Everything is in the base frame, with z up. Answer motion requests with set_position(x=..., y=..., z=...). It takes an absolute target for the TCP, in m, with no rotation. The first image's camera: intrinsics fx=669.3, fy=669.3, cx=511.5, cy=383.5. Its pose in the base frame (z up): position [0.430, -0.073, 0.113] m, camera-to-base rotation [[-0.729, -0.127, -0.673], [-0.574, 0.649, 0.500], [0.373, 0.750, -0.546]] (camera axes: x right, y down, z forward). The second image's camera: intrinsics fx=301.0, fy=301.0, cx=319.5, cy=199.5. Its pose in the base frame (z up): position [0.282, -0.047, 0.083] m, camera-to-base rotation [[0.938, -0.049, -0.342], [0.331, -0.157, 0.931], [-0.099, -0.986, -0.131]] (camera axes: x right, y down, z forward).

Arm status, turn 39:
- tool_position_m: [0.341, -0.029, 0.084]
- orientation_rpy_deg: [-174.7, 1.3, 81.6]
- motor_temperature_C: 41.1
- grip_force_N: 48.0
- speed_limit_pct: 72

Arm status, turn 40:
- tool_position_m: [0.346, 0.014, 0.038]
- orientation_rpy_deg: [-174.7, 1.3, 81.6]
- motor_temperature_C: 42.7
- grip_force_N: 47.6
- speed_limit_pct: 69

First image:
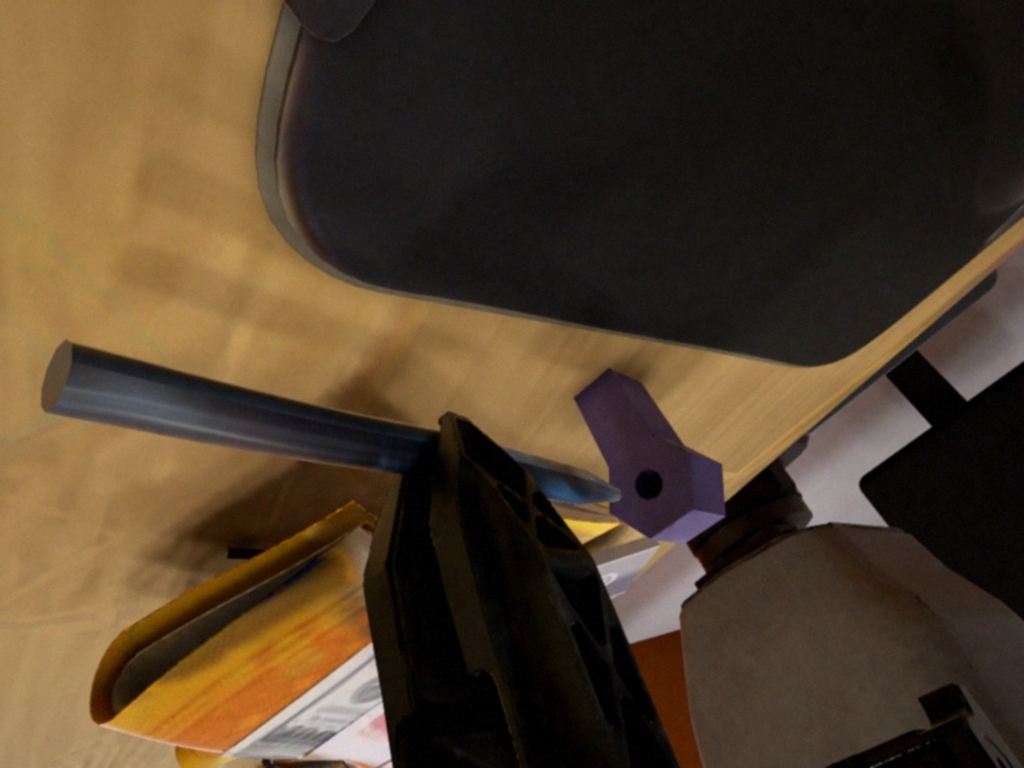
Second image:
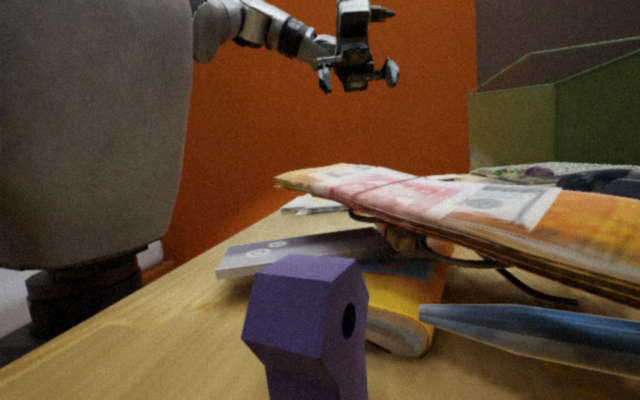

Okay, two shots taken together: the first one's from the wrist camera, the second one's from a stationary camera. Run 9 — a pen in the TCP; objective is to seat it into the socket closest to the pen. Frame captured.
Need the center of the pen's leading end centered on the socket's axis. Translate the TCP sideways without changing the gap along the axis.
set_position(x=0.345, y=0.011, z=0.035)
